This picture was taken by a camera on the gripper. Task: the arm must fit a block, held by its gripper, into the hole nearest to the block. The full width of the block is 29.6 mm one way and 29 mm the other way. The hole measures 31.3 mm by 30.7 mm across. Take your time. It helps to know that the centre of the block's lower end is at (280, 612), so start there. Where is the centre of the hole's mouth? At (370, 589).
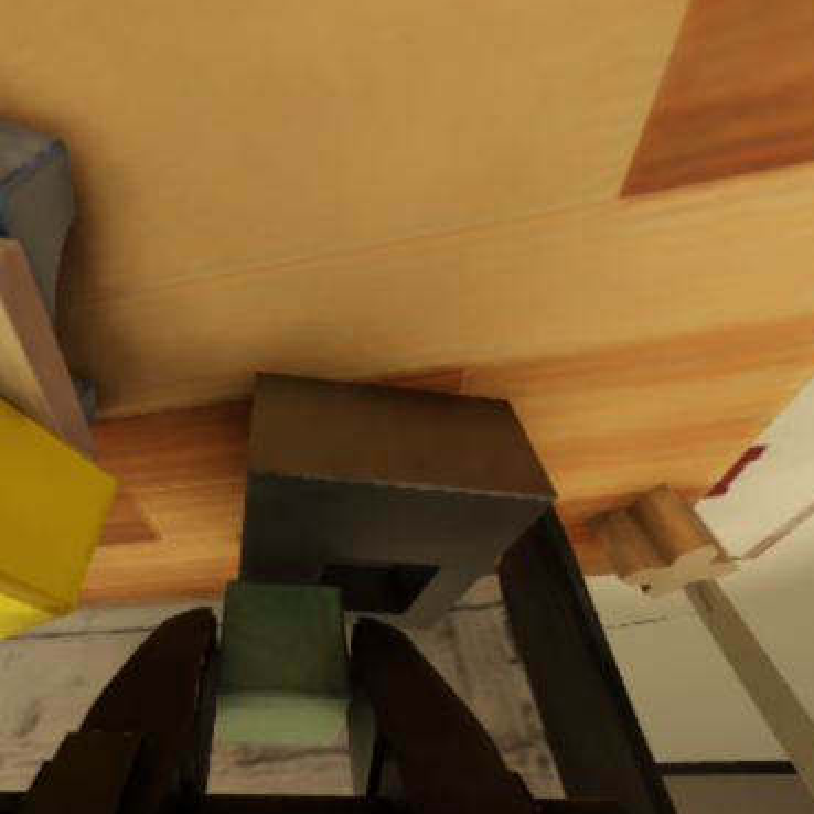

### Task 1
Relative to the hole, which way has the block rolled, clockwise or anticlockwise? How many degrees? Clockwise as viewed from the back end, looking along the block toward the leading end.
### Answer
Anticlockwise, 3°

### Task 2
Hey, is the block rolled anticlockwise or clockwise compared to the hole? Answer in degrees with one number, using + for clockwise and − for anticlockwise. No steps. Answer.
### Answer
-3

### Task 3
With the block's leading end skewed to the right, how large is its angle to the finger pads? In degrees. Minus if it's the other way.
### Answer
0

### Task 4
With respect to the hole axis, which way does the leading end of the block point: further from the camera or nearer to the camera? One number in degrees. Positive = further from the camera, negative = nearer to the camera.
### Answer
8

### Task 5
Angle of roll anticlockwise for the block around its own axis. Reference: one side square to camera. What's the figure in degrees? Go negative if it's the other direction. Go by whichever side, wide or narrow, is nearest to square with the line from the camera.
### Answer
-4
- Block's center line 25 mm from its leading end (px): (279, 701)
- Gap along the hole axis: 8.4 mm
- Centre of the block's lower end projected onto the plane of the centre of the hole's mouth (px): (280, 585)
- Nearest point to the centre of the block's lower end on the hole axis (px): (373, 615)
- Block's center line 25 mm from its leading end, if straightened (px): (279, 706)
